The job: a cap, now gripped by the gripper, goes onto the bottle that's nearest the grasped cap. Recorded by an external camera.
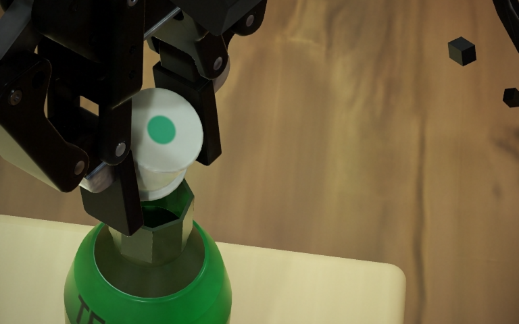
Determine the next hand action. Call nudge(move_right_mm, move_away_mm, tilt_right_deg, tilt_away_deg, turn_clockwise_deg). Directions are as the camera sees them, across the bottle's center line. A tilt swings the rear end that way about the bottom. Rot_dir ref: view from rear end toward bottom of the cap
nudge(5.0, -10.1, -19, 18, 0)
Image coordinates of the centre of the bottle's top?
(151, 196)
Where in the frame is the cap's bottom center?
(137, 151)
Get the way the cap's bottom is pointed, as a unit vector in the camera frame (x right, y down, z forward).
[-0.39, 0.29, 0.87]
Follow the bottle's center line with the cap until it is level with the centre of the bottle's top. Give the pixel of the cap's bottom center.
(137, 172)
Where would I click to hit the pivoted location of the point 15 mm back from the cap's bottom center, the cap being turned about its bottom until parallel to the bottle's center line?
(138, 124)
